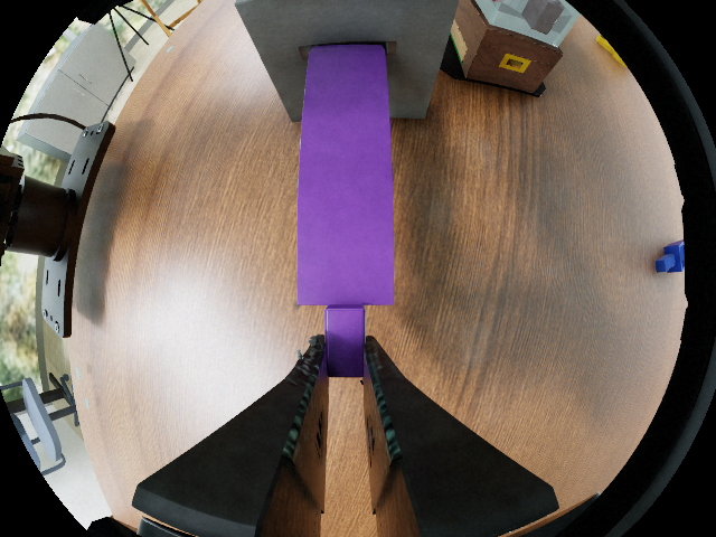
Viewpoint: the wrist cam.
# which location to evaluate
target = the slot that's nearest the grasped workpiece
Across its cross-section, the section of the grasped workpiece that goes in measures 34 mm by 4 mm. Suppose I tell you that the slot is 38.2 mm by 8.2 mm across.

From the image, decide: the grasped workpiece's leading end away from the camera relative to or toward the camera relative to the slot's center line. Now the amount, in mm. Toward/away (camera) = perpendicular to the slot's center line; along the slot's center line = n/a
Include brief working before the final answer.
Leading end at (347, 45), slot at (347, 49)
Gap along the axis ≈ 1.7 mm
Pushed straight in, it lands at (347, 43)
Its miss has a component of 5.4 px toward the camera
Scale that way ≈ 1.5 px/mm
Offset = 5.4 / 1.5 = 3.6 mm
=> 3.6 mm toward
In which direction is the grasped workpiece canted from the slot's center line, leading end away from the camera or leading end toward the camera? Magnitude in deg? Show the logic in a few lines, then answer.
If it were straight, the grasped workpiece would be seen about 37° from end-on
It's seen about 42° from end-on
Its back end leans 42 - 37 = 5° away from the camera, so its leading end points toward the camera
=> 5° toward
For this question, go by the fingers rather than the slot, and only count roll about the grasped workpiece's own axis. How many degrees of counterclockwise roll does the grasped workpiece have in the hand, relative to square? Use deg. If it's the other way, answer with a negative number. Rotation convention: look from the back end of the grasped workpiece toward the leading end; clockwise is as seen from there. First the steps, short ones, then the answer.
Across its leading end, its midline runs from (312, 47) to (382, 46)
Square in the fingers, that would run from (312, 46) to (382, 46)
So it's rolled about 1° counterclockwise
=> 1
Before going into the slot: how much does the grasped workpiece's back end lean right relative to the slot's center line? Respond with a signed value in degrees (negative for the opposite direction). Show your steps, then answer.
Leading end at (347, 45)
50 mm back along its center line: (345, 130)
If it were straight, that would be at (344, 125)
The difference has a component of 0.9 px right
At about 2.67 px/mm, that's 0.9 / 2.67 = 0.3 mm
Its back end leans asin(0.3 / 50) = 0° that way
=> 0
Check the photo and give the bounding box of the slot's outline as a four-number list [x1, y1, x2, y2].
[306, 42, 388, 58]
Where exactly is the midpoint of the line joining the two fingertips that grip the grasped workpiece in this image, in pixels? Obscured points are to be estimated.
(346, 348)
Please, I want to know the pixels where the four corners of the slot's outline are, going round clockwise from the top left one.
(306, 46), (388, 42), (387, 54), (309, 58)
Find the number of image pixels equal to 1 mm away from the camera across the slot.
1.5
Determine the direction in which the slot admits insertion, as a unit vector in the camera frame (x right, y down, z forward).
[0.00, -1.00, 0.07]
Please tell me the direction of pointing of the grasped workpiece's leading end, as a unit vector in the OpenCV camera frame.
[0.00, -1.00, -0.02]
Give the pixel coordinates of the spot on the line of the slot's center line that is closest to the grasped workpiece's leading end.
(347, 51)
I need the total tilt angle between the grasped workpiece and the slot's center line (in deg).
5
